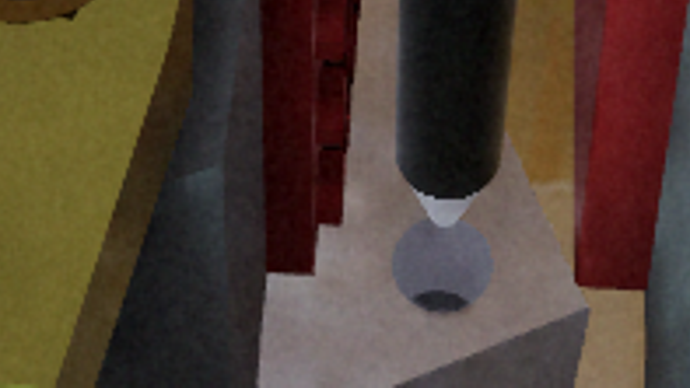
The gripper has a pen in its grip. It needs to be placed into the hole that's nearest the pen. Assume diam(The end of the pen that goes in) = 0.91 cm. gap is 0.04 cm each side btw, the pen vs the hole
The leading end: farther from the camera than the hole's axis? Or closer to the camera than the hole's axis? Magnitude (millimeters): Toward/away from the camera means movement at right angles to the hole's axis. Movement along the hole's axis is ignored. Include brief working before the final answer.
Leading end at (444, 220), hole at (442, 264)
Gap along the axis ≈ 20.6 mm
Pushed straight in, it lands at (438, 300)
Its miss has a component of 36.6 px closer to the camera
Scale that way ≈ 9.84 px/mm
Offset = 36.6 / 9.84 = 3.7 mm
Answer: 3.7 mm closer

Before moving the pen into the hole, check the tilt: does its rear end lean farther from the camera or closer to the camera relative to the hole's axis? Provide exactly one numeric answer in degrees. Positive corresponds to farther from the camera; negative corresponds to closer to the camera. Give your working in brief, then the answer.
If it were straight, the pen would be seen about 22° from end-on
It's seen about 25° from end-on
Its rear end leans 25 - 22 = 3° farther from the camera, so its leading end points closer to the camera
Answer: 3

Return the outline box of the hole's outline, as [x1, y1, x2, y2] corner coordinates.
[391, 216, 492, 312]

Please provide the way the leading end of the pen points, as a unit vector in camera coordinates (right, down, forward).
[-0.04, 0.58, 0.81]

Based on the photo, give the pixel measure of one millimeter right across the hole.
10.3
